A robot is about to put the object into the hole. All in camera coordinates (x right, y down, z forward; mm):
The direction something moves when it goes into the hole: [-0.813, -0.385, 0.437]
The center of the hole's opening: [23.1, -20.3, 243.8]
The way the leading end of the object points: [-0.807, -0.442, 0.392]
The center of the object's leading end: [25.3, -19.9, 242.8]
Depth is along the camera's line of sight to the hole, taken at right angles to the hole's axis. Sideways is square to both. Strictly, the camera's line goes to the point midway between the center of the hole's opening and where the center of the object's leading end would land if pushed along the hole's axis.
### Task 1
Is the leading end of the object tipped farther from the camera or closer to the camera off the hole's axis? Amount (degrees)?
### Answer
closer, 2.4 degrees
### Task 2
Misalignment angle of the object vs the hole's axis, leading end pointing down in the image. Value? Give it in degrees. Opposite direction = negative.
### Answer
-3.5
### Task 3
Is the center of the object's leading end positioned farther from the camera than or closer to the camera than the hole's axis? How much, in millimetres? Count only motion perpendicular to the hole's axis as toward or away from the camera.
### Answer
0 mm
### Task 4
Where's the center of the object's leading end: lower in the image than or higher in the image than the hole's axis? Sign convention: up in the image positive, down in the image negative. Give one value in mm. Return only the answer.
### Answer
1
